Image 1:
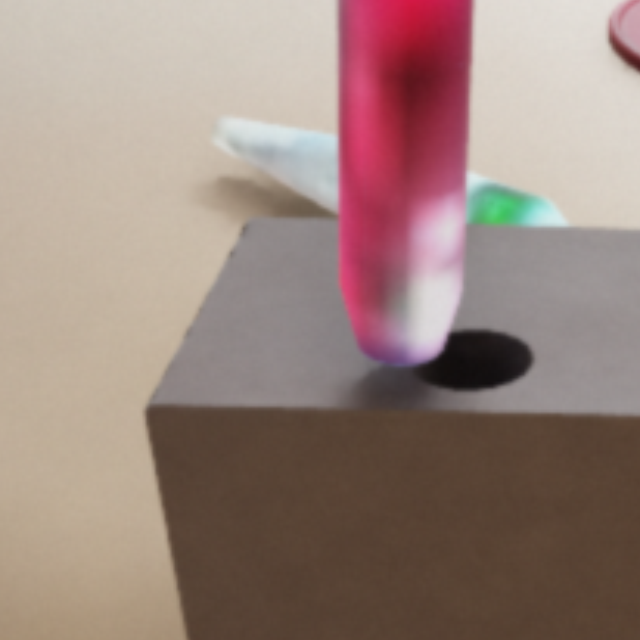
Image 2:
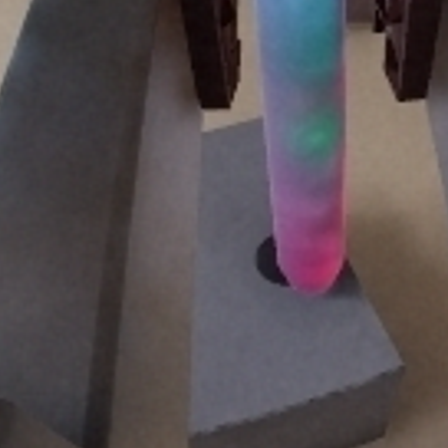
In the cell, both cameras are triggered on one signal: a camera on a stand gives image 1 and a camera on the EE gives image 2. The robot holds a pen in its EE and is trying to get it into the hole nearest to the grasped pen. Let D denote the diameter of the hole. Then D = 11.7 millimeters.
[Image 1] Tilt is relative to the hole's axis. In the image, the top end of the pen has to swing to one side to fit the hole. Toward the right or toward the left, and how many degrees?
Toward the left, 5°
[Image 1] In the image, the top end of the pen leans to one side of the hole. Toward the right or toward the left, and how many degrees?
Toward the right, 5°
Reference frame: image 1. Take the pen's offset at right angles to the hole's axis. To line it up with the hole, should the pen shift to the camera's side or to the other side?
the other side
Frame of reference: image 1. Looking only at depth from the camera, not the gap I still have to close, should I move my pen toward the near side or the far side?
Toward the far side.
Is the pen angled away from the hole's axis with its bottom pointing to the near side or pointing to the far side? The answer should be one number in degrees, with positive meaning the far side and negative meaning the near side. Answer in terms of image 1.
2
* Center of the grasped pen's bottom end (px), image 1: [400, 343]
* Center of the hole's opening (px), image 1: [471, 359]
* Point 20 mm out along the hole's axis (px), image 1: [460, 165]
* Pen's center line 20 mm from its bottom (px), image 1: [403, 146]
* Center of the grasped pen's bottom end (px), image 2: [311, 275]
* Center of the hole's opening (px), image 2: [288, 258]
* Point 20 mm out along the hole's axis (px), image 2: [284, 202]
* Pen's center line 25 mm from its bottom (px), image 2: [307, 191]
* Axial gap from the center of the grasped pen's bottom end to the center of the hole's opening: 2.7 mm
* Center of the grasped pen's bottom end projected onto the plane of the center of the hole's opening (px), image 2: [311, 282]
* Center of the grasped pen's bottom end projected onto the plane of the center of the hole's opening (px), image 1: [402, 367]
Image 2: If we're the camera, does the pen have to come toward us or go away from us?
away from us
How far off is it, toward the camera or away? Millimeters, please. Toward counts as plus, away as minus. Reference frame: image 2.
+5.3 mm
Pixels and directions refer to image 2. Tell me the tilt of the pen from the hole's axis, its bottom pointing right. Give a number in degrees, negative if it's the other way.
1
